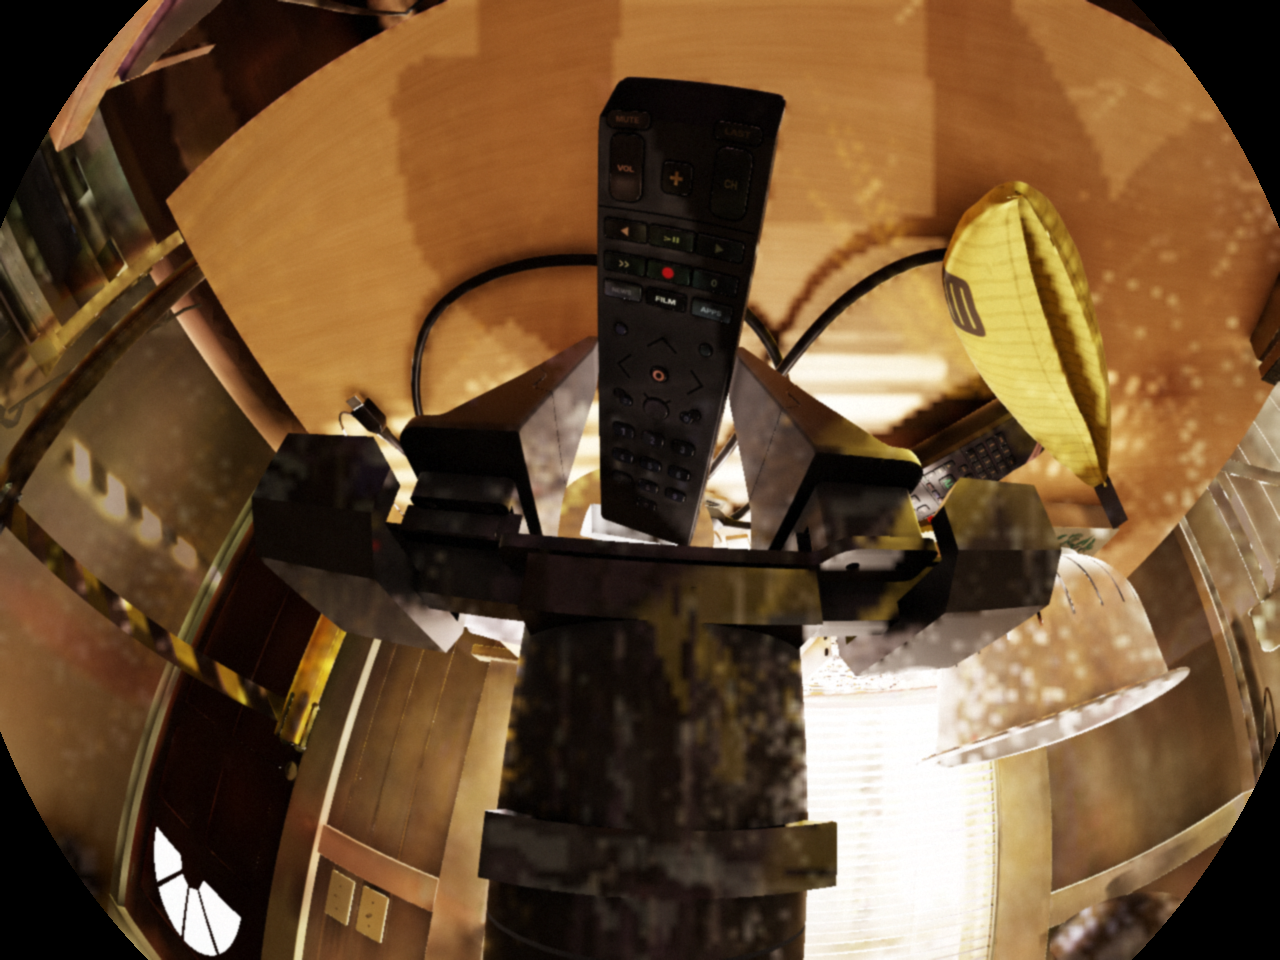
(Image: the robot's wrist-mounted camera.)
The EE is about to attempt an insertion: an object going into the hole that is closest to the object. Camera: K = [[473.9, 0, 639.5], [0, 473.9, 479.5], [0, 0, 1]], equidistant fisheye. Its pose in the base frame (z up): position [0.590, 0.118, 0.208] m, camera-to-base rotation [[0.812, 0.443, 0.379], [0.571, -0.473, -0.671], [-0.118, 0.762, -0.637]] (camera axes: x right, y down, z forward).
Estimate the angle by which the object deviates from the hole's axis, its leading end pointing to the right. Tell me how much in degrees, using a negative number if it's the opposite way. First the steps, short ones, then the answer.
Leading end at (650, 520)
50 mm back along its center line: (658, 447)
If it were straight, that would be at (660, 448)
The difference has a component of 2.7 px to the left
At about 2.55 px/mm, that's 2.7 / 2.55 = 1.1 mm
Its rear end leans asin(1.1 / 50) = 1° that way, so its leading end points to the right
Answer: 1

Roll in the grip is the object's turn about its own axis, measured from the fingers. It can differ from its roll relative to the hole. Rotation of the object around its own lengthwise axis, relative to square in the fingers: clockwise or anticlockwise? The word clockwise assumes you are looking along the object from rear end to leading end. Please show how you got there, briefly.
Across its leading end, its midline runs from (607, 506) to (693, 535)
Square in the fingers, that would run from (604, 517) to (695, 523)
So it's rolled about 18° clockwise
Answer: Clockwise

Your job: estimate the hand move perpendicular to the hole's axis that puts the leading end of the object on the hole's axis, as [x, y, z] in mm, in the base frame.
[-7.4, -4.5, -0.5]

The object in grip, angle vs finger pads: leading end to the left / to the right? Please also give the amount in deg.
Left, 1°

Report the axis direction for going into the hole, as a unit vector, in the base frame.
[0.52, -0.86, 0.00]

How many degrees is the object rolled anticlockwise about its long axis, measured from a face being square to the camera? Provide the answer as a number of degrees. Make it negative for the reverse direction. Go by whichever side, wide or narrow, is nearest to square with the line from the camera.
-15

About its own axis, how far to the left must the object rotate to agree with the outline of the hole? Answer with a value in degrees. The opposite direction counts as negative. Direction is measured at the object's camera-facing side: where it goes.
-12

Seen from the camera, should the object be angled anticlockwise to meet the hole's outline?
Yes

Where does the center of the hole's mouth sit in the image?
(631, 527)

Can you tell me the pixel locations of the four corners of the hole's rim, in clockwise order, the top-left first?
(588, 502), (680, 517), (676, 553), (579, 537)

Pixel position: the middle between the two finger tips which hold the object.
(670, 349)

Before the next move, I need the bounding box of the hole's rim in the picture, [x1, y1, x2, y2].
[579, 502, 680, 553]

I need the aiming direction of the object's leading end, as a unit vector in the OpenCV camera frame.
[-0.05, 0.64, 0.77]

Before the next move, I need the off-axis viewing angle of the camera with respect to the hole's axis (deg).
34°

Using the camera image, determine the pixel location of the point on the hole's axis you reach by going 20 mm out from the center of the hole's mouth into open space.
(633, 503)

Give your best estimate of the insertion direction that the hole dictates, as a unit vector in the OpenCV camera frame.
[-0.07, 0.63, 0.77]

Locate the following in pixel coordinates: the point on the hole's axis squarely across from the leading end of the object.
(632, 517)

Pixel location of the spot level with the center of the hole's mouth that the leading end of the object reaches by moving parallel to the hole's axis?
(648, 530)
